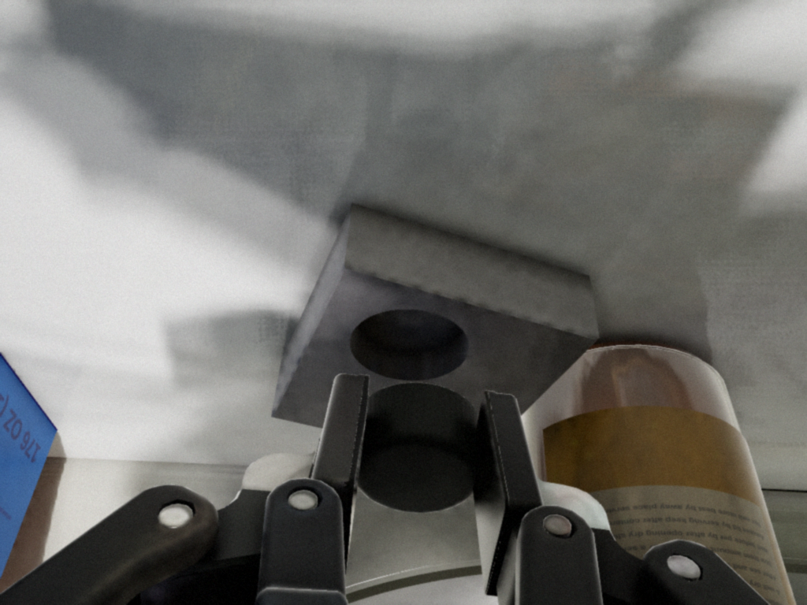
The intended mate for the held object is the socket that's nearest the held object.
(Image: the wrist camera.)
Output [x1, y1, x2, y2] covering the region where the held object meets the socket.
[240, 200, 580, 540]
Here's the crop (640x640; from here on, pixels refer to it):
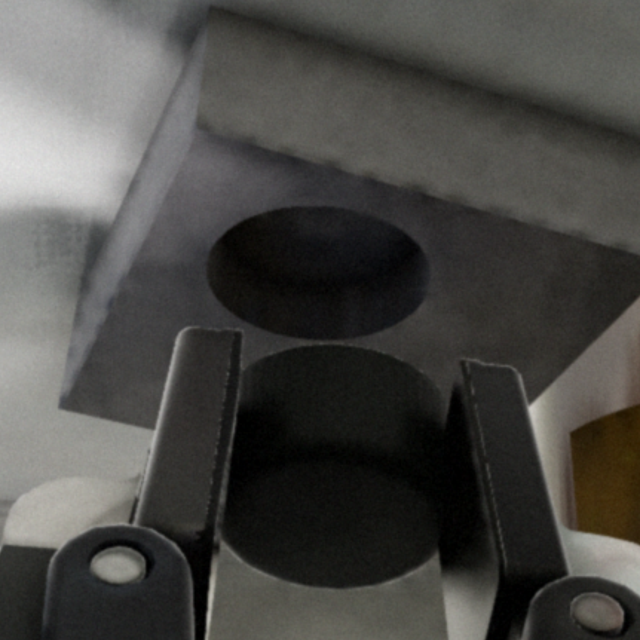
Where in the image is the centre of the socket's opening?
(318, 277)
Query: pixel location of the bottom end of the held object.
(334, 422)
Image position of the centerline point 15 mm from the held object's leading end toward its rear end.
(329, 525)
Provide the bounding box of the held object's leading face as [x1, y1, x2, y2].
[217, 341, 453, 495]
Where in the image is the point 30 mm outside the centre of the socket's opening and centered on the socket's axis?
(308, 481)
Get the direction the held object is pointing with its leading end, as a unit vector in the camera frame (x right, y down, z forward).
[0.05, -0.66, 0.75]
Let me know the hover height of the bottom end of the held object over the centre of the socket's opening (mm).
22.1 mm
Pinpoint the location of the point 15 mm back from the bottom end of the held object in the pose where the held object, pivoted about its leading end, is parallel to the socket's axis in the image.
(330, 536)
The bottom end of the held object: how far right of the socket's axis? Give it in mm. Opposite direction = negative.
2.8
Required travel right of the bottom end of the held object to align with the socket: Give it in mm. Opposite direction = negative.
-2.8
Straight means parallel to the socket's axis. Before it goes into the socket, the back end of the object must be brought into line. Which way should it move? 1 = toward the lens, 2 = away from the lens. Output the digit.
2
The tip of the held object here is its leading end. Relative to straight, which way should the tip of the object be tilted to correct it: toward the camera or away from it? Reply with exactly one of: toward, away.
toward
